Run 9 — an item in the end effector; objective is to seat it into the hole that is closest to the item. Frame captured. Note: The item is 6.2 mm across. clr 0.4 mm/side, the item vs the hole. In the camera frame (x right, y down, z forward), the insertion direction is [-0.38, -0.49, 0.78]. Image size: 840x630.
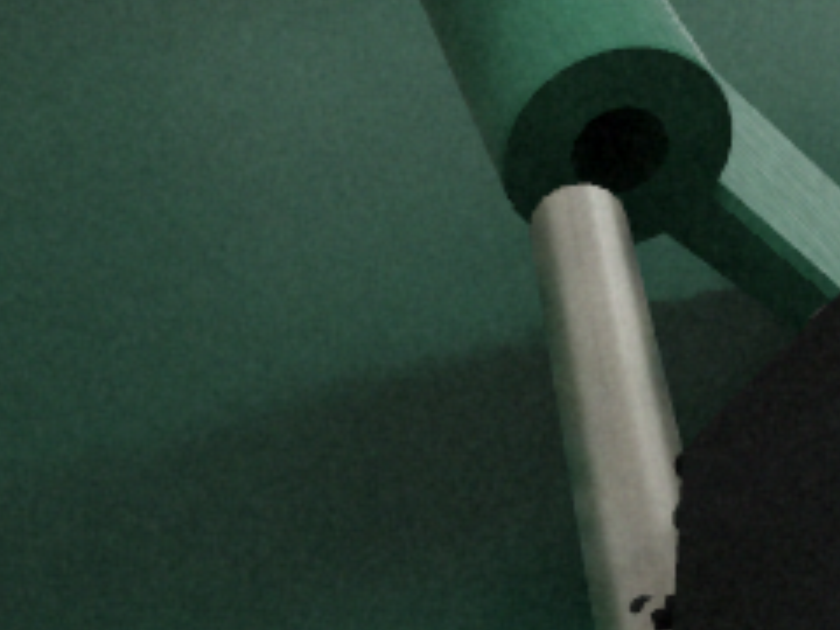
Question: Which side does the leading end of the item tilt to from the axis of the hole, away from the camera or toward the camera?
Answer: away
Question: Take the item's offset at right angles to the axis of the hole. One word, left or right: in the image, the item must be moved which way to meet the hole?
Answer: right
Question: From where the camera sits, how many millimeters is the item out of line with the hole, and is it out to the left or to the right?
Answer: 4.6 mm, to the left
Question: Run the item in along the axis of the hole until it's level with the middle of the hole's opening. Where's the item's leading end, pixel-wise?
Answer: [540, 145]
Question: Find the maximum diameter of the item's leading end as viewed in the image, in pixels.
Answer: 98 px
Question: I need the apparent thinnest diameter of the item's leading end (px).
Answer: 79 px
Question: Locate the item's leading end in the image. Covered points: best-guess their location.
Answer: [577, 220]
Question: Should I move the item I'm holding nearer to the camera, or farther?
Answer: I should move it farther.
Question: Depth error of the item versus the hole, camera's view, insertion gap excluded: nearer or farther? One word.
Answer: nearer
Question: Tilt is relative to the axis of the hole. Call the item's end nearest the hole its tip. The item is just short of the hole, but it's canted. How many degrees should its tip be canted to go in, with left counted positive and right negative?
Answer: +8°
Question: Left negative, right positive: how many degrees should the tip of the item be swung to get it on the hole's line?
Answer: -8°
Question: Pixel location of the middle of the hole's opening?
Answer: [620, 150]
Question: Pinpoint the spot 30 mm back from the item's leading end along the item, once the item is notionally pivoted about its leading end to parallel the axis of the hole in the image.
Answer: [727, 529]
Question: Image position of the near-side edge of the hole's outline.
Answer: [601, 112]
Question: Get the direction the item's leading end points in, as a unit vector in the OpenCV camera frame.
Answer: [-0.24, -0.49, 0.84]
